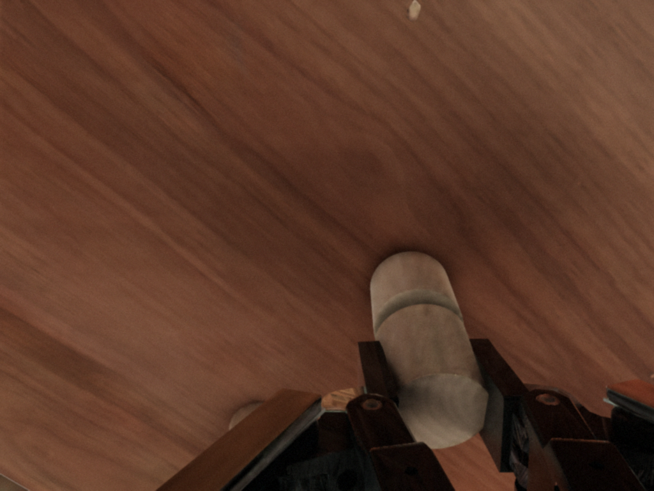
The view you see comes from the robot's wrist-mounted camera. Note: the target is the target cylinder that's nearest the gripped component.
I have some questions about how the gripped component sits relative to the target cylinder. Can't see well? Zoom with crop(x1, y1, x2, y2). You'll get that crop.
crop(310, 270, 520, 480)
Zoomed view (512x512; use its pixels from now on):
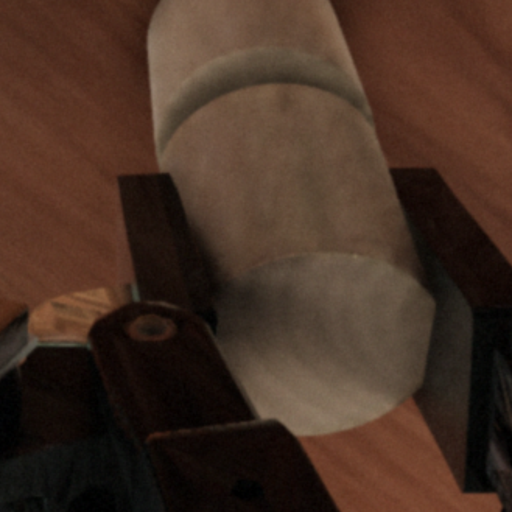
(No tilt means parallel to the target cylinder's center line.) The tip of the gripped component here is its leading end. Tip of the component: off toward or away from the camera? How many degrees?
Toward, 6.4°
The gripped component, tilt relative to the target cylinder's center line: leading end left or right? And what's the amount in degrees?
1.6 degrees left
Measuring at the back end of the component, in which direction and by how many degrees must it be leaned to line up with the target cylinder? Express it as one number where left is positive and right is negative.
+1.6°
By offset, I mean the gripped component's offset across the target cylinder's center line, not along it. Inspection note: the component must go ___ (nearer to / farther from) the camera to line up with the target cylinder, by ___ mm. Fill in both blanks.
Nearer to, 1.6 mm
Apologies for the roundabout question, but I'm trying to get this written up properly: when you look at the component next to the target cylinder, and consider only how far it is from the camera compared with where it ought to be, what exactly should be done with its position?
Move it closer to the camera
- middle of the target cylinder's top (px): (265, 144)
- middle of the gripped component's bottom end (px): (269, 171)
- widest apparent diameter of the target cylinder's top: 221 px
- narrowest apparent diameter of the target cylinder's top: 185 px
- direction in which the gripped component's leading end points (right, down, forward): [-0.02, -0.49, 0.87]
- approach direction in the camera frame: [0.04, -0.40, 0.91]
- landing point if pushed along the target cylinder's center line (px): (265, 155)
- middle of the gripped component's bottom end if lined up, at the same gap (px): (268, 160)
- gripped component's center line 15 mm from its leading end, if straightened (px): (284, 242)
